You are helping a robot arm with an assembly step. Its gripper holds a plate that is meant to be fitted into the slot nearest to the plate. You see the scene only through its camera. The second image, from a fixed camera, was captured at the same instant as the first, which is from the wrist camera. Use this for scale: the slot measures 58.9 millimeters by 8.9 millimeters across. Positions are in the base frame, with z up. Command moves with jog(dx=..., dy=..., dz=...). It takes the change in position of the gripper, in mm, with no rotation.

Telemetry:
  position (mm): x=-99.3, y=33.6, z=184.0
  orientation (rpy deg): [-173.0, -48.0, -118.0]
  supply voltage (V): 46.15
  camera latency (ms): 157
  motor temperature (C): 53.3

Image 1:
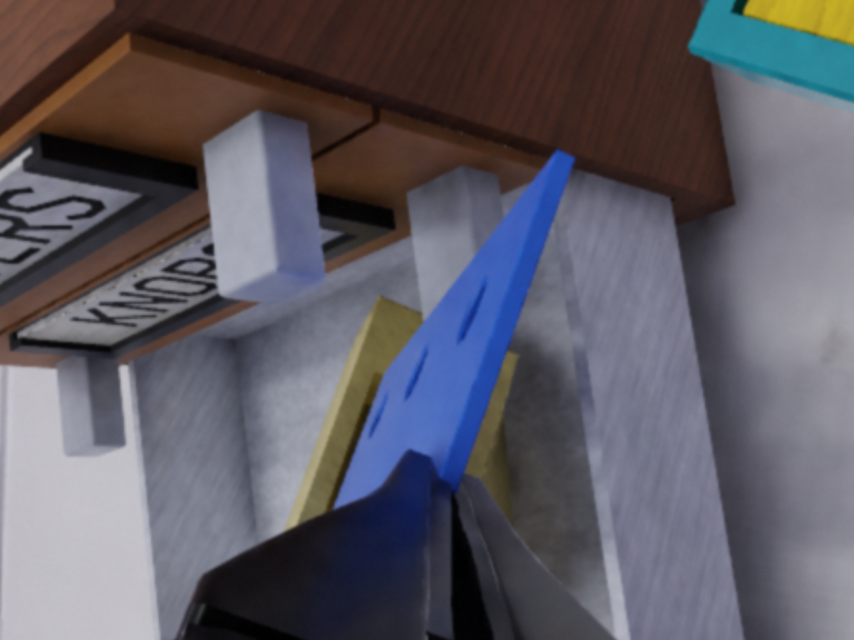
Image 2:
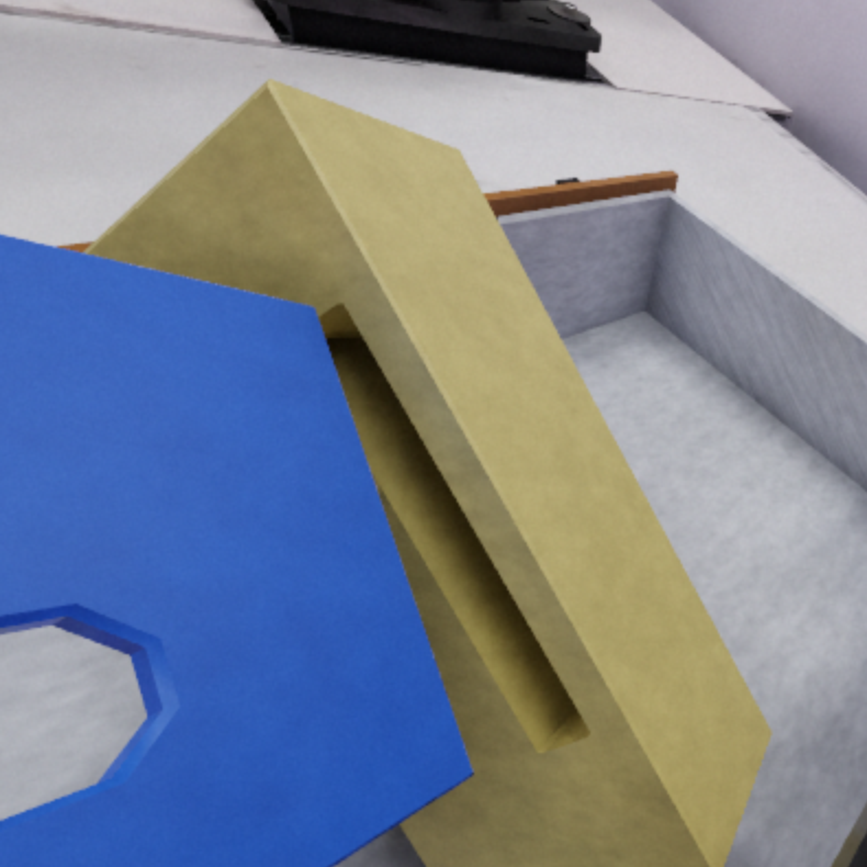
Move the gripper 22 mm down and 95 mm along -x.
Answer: jog(dx=-95.0, dy=0.0, dz=-22.0)
